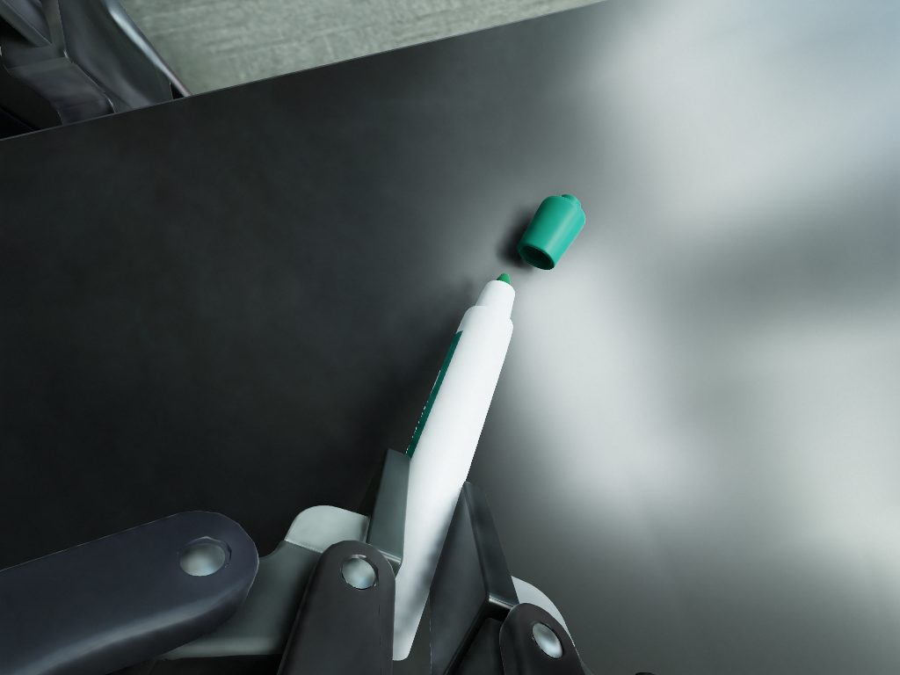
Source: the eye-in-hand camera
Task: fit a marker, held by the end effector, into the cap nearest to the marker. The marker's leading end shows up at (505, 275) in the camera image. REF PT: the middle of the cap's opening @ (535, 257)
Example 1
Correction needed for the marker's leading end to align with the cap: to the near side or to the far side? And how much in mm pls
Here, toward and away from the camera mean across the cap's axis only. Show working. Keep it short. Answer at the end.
Leading end at (505, 275), cap at (535, 257)
Gap along the axis ≈ 15.5 mm
Pushed straight in, it lands at (527, 243)
Its miss has a component of 7.5 px to the near side
Scale that way ≈ 1.23 px/mm
Offset = 7.5 / 1.23 = 6.1 mm
=> 6.1 mm to the far side
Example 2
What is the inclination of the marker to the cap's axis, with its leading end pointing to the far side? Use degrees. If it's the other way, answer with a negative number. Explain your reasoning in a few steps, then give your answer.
If it were straight, the marker would be seen about 69° from end-on
It's seen about 50° from end-on
Its tail end leans 69 - 50 = 19° to the near side, so its leading end points to the far side
=> 19
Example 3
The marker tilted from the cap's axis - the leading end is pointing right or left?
Left
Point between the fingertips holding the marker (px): (420, 500)
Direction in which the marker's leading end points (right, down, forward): [0.34, -0.82, 0.46]
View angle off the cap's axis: 64°
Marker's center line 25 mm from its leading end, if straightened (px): (467, 330)
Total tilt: 22°
